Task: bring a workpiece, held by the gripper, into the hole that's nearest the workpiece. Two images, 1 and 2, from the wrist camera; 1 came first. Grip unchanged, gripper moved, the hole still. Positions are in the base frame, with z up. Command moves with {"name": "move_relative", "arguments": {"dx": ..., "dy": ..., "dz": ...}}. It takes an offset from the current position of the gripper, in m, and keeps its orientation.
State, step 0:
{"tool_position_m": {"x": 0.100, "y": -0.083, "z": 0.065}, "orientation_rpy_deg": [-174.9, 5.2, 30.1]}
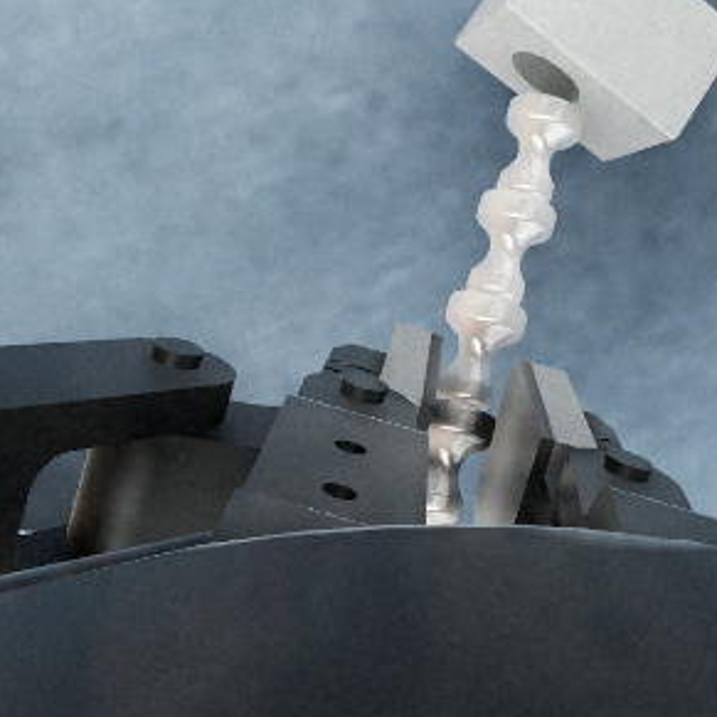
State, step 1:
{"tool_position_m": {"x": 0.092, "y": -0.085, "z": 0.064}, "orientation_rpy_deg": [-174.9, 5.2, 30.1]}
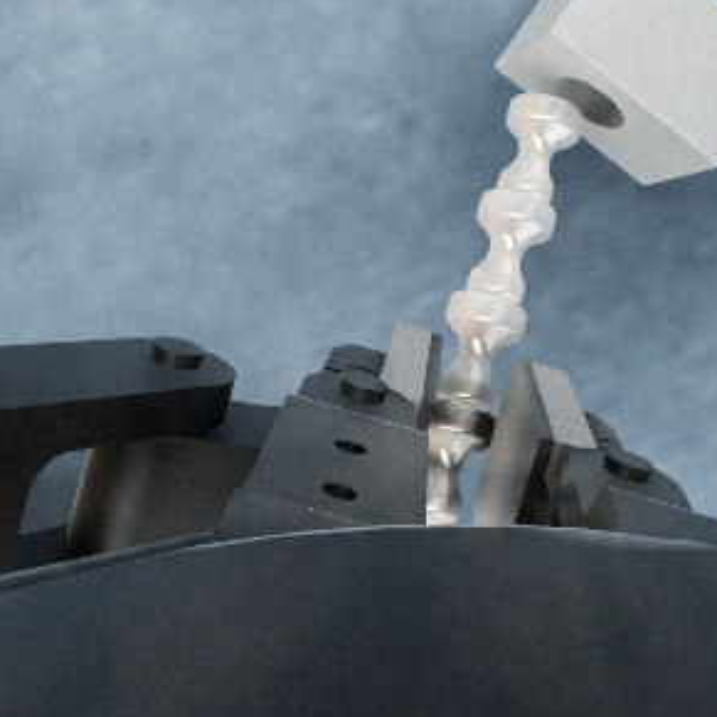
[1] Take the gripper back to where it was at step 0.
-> {"name": "move_relative", "arguments": {"dx": 0.008, "dy": 0.002, "dz": 0.001}}
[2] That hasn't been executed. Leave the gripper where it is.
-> {"name": "move_relative", "arguments": {"dx": 0.000, "dy": 0.000, "dz": 0.000}}
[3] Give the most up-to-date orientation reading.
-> [-174.9, 5.2, 30.1]
